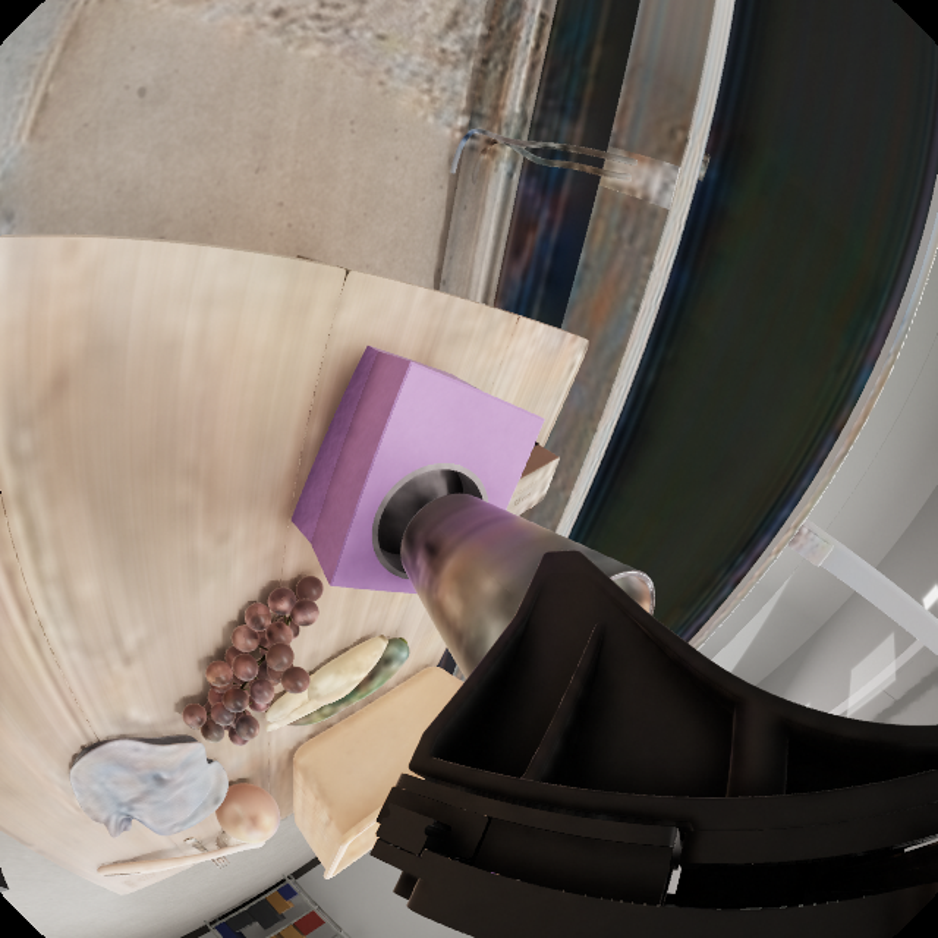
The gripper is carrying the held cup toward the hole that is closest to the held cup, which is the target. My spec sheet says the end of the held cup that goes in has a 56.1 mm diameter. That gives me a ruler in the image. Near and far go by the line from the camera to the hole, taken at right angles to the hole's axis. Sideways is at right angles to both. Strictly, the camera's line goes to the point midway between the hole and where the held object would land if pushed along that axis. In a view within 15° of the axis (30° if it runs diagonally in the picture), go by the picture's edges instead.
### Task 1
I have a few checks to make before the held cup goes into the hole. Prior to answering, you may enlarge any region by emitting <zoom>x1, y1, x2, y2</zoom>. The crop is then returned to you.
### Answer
<zoom>290, 380, 530, 620</zoom>
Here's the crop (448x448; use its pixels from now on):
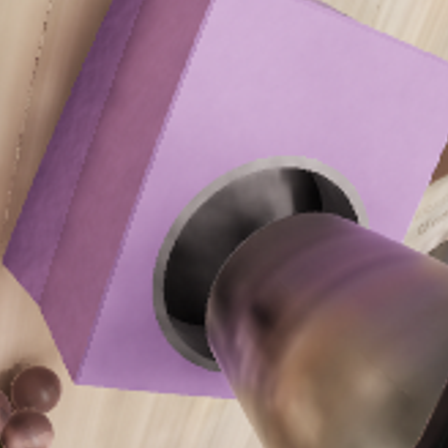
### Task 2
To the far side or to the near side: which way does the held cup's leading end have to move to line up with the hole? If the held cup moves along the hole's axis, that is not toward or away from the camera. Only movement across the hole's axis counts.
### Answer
near side
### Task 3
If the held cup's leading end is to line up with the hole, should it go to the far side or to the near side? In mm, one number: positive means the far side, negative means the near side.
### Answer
-9
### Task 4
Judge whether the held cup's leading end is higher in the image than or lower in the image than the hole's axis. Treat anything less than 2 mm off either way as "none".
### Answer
none
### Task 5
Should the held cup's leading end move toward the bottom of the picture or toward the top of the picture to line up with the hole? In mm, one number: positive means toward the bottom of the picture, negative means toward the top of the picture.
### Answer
-1
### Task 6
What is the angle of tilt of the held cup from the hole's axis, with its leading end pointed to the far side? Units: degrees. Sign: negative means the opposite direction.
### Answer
-1
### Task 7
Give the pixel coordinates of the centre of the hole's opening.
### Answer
[267, 270]
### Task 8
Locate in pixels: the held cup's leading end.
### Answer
[290, 297]
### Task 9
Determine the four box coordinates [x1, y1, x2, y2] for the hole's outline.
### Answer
[163, 167, 360, 364]
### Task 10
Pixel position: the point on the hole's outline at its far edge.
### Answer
[323, 326]
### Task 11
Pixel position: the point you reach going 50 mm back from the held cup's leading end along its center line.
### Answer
[401, 399]
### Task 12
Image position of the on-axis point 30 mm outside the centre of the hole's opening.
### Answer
[325, 327]
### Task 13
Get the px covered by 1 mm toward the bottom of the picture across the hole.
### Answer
3.8
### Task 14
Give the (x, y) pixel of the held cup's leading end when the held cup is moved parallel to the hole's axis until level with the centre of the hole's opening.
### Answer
[284, 292]
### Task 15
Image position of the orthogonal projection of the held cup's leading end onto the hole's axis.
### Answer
[272, 276]
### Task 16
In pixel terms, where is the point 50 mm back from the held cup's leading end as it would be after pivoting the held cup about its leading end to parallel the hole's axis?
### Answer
[397, 401]
